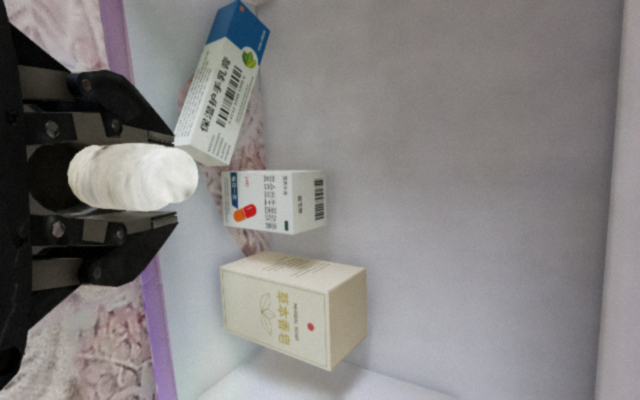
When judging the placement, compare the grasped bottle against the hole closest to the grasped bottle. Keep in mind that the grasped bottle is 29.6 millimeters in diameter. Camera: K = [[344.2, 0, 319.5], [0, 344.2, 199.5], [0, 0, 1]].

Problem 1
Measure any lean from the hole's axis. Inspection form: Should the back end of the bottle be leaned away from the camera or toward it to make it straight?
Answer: The back end should be leaned 8.4° toward the camera.

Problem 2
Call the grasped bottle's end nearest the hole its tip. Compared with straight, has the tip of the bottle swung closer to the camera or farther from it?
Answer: closer

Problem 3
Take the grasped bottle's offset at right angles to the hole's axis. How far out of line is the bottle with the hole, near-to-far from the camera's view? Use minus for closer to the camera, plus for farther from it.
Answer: +9.5 mm

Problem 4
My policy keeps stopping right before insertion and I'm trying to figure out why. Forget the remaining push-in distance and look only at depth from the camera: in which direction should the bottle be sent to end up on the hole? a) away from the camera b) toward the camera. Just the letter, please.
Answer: b
